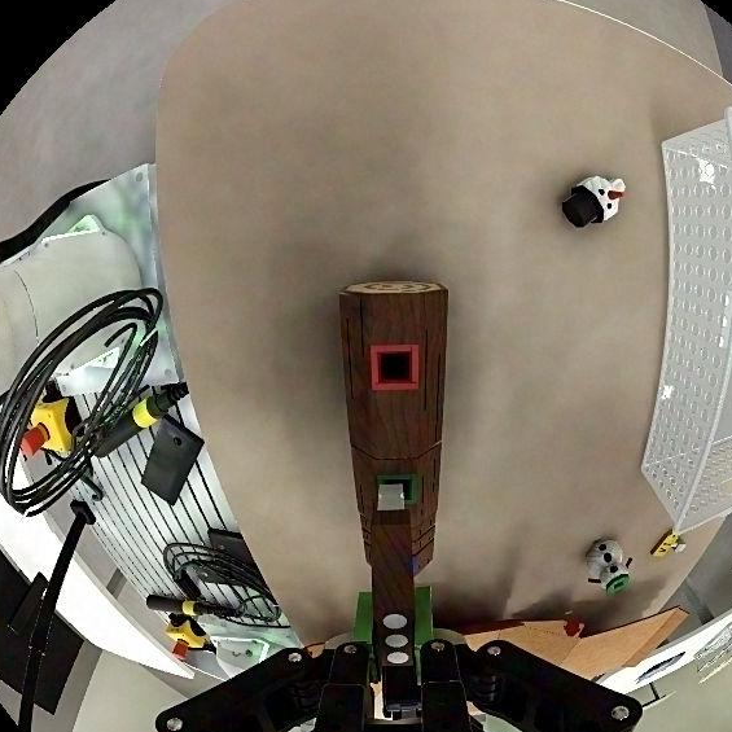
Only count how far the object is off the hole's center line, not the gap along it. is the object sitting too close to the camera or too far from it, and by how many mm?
too close to the camera, 3.6 mm

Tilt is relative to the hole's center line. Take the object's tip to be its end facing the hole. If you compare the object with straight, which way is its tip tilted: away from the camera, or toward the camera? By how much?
Away from the camera, 13 degrees

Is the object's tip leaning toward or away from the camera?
It's leaning away from the camera.

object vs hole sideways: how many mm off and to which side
3.3 mm, left

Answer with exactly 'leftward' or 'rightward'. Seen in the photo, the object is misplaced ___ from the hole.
leftward
